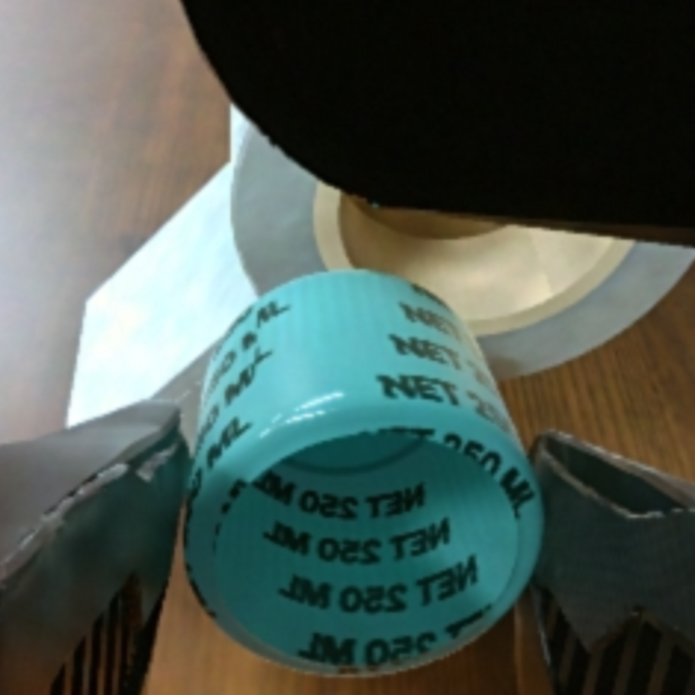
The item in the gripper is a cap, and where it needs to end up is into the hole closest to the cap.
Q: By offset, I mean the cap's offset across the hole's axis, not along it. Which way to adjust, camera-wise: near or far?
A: Near.
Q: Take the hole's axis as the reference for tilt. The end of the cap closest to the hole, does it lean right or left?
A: It leans left.
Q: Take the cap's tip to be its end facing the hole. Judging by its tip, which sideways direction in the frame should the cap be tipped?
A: Right
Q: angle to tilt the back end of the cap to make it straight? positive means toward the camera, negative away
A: -12°
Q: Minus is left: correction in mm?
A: 20 mm
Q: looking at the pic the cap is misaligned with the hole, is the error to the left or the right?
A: to the left
